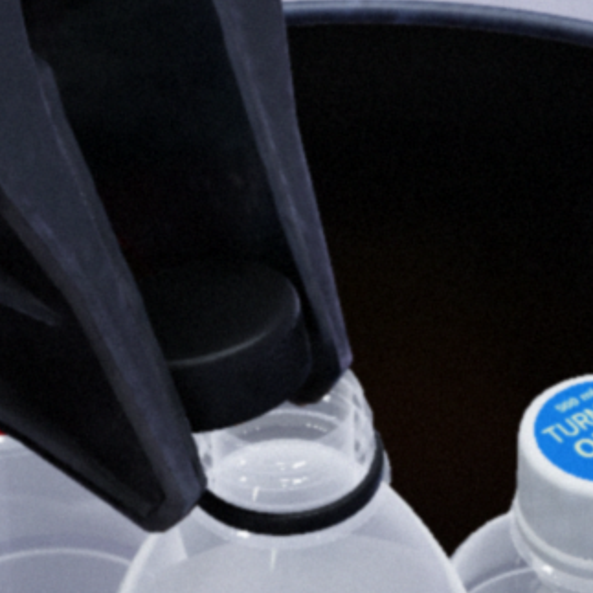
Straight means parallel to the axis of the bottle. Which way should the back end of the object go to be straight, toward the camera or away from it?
Toward the camera, by 7.8°.

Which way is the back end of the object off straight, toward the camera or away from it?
Away from the camera, by 7.8°.

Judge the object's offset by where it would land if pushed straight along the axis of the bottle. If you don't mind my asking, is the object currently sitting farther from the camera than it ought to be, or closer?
closer

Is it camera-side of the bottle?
Yes.

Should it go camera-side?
No.

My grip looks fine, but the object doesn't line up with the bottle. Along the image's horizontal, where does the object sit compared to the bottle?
To the left of it.

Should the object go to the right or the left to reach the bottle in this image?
The right

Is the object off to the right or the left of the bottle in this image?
The left

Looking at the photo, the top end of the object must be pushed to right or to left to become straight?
right
